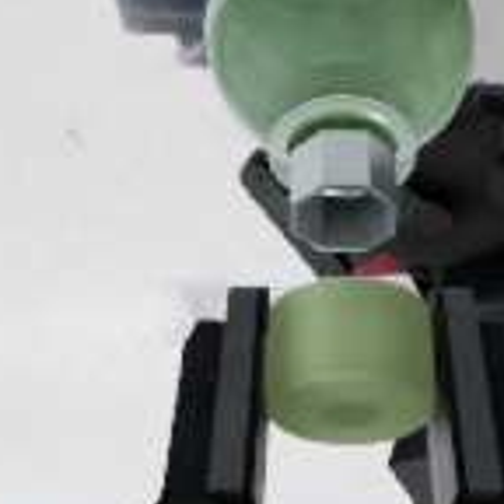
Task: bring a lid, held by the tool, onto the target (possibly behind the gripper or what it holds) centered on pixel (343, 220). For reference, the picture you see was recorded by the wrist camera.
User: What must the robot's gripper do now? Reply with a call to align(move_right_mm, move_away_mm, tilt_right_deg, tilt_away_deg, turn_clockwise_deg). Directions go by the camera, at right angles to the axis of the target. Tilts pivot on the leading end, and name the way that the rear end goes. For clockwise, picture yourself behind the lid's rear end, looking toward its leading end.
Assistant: align(-0.8, 6.7, 0, 0, 0)
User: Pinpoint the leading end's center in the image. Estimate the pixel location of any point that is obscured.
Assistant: (349, 321)
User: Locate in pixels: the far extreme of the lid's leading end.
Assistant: (349, 360)
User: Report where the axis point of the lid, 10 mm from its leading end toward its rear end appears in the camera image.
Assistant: (349, 372)
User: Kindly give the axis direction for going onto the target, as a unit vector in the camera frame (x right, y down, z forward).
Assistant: [-0.01, -0.82, 0.57]
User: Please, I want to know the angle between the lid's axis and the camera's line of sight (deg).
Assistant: 59
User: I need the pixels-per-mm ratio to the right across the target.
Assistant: 4.8
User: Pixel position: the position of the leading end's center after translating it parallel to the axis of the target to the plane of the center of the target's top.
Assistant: (346, 199)
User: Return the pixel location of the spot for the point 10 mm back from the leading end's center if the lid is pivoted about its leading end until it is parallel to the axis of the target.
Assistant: (350, 372)
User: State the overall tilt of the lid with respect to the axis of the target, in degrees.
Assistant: 0
